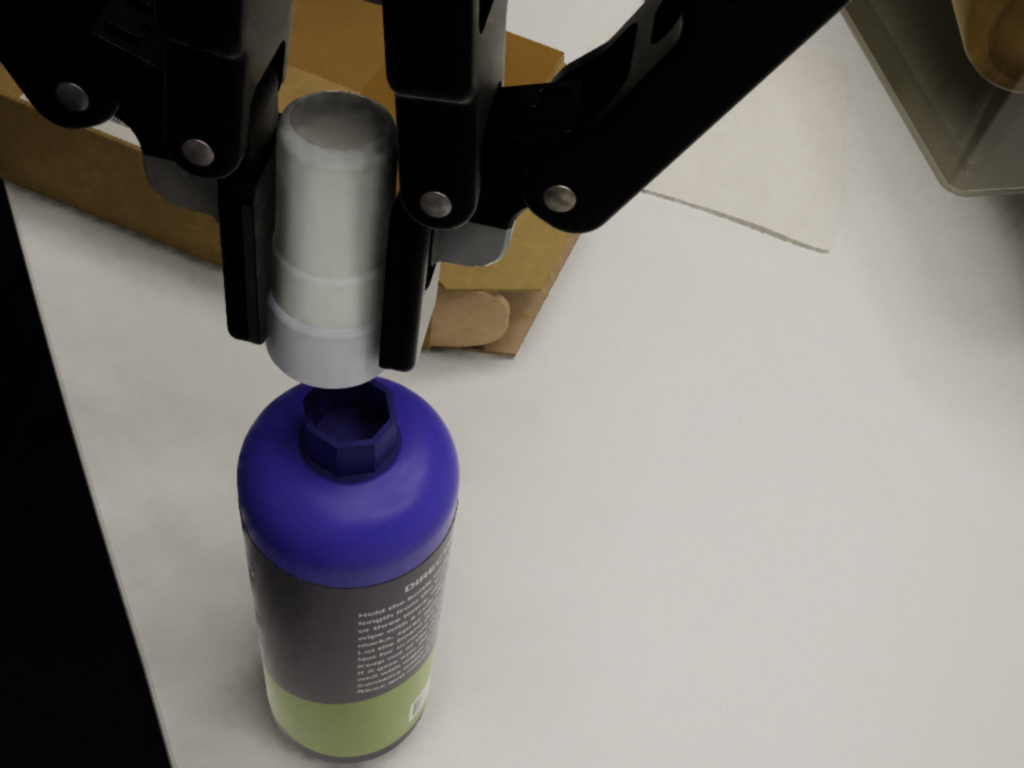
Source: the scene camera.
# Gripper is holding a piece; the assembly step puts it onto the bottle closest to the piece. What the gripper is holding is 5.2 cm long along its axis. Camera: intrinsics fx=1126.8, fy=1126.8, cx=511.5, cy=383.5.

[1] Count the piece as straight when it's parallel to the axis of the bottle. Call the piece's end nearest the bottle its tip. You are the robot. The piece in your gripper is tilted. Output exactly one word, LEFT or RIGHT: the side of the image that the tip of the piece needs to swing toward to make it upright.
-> RIGHT
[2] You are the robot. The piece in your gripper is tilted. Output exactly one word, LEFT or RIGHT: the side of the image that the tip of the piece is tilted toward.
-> LEFT
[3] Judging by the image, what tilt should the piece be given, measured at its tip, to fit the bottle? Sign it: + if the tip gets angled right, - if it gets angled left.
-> 2°
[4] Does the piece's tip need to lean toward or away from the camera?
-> It needs to lean away from the camera.
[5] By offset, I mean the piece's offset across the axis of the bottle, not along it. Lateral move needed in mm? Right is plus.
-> 3 mm
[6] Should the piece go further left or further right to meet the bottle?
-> right
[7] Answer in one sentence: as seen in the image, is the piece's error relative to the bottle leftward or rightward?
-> Its error is leftward.
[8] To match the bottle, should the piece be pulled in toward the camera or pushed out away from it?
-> Pulled in
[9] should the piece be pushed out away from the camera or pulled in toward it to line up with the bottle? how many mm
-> pulled in toward the camera, 1 mm
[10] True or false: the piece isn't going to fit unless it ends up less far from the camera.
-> True
